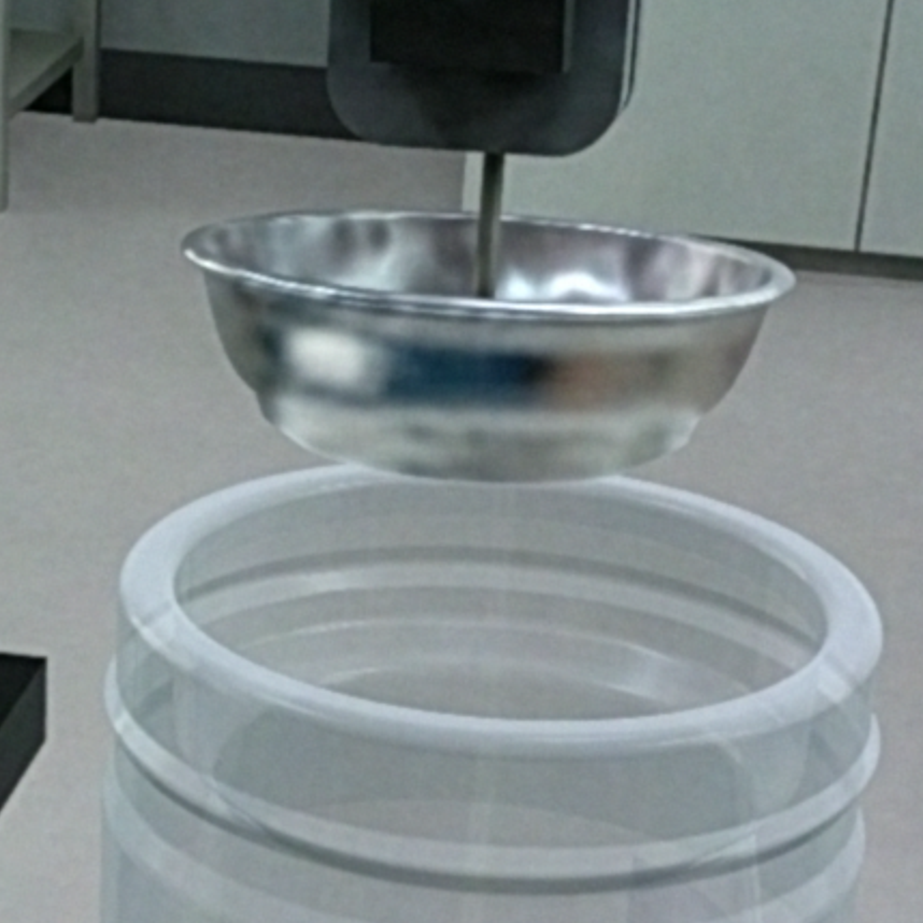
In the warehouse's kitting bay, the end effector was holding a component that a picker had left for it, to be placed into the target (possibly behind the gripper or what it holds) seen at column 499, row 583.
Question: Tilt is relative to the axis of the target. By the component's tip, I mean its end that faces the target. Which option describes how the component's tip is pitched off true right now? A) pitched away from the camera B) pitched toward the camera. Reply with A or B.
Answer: B
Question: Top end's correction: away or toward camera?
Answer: toward
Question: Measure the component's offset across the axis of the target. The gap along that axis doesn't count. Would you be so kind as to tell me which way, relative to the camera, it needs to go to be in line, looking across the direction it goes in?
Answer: Away from the camera
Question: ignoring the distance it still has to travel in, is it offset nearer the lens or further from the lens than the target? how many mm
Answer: nearer the lens, 1.3 mm
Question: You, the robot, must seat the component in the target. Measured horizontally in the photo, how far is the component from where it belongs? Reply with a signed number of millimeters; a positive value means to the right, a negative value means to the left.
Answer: -3.1 mm
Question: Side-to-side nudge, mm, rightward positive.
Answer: 3.1 mm
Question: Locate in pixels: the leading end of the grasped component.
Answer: x=472, y=444
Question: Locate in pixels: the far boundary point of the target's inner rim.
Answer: x=507, y=472
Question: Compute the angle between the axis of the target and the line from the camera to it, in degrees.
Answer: 69°
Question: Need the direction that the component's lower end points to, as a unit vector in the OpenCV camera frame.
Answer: [-0.05, 0.93, 0.37]
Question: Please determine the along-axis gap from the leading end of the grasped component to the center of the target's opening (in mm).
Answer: 11.9 mm
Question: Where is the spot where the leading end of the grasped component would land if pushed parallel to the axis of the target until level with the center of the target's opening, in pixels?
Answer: x=461, y=586
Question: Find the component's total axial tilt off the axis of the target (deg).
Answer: 7°
